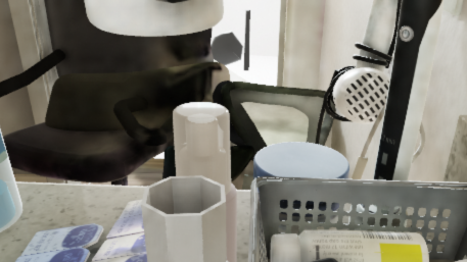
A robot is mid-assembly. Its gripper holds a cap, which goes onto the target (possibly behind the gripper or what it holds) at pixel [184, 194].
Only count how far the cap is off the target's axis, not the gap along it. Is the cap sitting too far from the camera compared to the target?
No
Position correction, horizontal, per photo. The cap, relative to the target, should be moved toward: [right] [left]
Right
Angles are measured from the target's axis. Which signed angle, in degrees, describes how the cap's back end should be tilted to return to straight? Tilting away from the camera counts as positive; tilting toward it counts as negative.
+3.4°
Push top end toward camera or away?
away
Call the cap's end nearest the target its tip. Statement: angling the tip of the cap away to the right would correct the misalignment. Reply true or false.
false
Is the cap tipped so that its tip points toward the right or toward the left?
Its tip points toward the right.
